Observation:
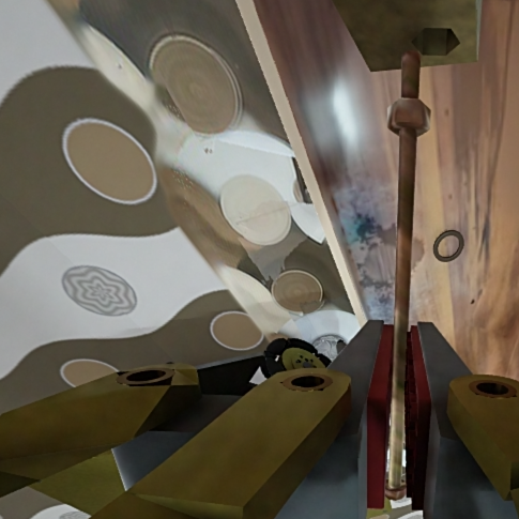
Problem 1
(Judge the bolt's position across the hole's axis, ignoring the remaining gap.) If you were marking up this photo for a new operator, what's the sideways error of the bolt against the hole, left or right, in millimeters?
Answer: Left, 5.7 mm
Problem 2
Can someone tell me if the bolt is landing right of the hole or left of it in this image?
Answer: It's landing left of it.
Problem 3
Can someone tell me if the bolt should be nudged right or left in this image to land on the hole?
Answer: It should be nudged right.
